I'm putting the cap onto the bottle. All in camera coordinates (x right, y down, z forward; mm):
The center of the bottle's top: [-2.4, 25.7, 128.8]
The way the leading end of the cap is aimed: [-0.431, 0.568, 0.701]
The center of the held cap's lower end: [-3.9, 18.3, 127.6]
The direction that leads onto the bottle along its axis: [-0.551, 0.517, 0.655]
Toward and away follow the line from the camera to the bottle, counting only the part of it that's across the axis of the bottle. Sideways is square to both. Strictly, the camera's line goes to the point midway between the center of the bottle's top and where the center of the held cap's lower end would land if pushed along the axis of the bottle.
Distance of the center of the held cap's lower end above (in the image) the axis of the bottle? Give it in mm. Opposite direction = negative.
6.6

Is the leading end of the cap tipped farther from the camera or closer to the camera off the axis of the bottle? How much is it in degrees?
farther, 5°

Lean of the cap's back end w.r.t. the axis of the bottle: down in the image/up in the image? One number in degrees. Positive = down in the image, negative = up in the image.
-6
